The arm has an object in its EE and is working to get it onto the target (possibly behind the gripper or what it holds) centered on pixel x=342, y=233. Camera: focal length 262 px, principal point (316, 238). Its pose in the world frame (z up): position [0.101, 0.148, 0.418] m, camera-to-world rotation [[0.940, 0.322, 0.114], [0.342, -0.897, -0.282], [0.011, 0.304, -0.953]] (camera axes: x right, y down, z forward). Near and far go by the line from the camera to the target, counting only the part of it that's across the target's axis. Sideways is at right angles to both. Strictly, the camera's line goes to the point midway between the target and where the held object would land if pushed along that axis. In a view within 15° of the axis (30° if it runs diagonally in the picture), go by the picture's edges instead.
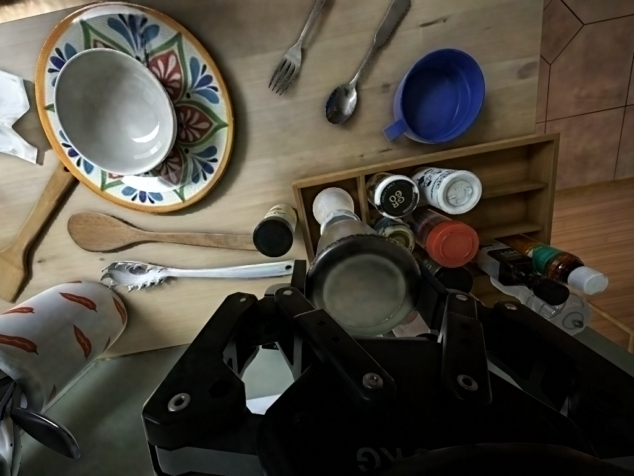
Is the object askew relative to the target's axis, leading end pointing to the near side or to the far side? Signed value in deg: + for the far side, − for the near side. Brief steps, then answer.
Leading end at (348, 249)
50 mm back along its center line: (359, 280)
If it were straight, that would be at (359, 279)
The difference has a component of 1.8 px to the far side
At about 1.53 px/mm, that's 1.8 / 1.53 = 1.2 mm
Its tail end leans asin(1.2 / 50) = 1° that way, so its leading end points to the near side
Answer: -1
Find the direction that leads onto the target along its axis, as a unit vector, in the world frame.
[0.00, 0.00, -1.00]
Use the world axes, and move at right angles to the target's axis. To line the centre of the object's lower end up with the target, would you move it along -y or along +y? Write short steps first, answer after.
Move right ≈ -0.1 mm, along [0.76, 0.65, 0.00]
Move to the far side ≈ 11.9 mm, along [0.65, -0.76, 0.00]
y: -0.1 × 0.65 + 11.9 × -0.76 = -9.1 mm
Answer: -y
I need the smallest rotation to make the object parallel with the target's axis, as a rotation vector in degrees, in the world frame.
[-1, -1, 0]
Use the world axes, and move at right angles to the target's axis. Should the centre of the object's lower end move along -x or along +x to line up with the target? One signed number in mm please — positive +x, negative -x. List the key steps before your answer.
Move right ≈ -0.1 mm, along [0.76, 0.65, 0.00]
Move to the far side ≈ 11.9 mm, along [0.65, -0.76, 0.00]
x: -0.1 × 0.76 + 11.9 × 0.65 = 7.7 mm
Answer: 7.7
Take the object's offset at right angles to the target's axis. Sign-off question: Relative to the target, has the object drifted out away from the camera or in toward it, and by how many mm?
In toward the camera, 11.9 mm
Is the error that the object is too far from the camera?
No
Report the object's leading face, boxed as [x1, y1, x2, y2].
[317, 219, 379, 277]
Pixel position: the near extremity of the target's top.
(335, 214)
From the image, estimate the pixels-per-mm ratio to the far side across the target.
0.9
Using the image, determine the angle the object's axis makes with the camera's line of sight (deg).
23 deg
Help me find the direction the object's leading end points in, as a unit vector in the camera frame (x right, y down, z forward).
[-0.02, -0.32, 0.95]
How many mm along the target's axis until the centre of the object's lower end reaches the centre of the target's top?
Unclear from this far: probably 65 to 95 mm. A closer look would settle it.
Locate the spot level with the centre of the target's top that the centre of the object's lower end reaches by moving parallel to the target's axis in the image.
(338, 223)
